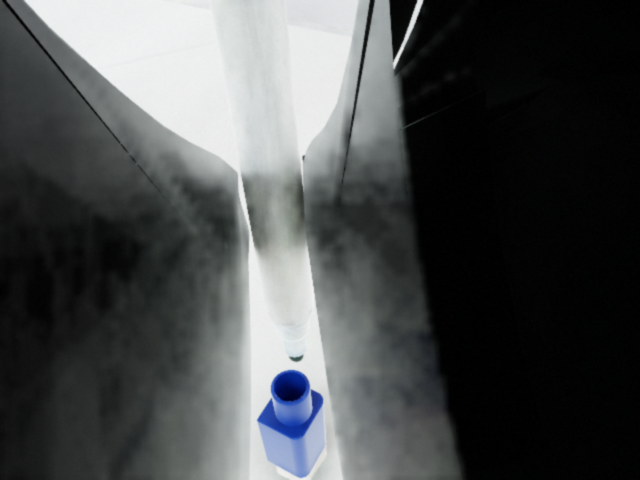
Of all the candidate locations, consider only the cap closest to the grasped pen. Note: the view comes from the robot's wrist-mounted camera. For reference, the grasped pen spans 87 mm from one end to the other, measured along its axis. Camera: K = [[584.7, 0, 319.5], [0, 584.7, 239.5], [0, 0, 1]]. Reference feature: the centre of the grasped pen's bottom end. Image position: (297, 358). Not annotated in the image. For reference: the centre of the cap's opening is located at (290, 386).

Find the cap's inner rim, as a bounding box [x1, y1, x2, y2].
[274, 372, 306, 401]
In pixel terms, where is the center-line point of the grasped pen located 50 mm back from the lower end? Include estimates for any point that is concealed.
(269, 156)
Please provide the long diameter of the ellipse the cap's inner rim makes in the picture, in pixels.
33 px
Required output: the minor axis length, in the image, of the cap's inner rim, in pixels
29 px
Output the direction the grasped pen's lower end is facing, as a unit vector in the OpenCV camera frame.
[0.06, 0.75, 0.66]
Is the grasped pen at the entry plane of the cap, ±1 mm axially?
no
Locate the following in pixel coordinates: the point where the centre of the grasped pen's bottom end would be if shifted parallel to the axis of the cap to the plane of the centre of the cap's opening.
(301, 391)
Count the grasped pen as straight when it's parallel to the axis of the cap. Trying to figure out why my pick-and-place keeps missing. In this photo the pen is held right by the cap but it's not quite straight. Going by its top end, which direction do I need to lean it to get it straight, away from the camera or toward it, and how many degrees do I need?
Toward the camera, 5°
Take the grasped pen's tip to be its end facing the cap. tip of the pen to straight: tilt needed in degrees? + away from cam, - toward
+5°
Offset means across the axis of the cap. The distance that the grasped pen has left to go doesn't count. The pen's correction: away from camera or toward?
Away from the camera.
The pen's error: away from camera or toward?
Toward the camera.
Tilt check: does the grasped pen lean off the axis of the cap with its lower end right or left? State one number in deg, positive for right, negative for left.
0
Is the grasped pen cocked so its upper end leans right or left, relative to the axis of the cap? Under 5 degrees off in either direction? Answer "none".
none
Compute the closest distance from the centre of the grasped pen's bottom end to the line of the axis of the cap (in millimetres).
2.9 mm
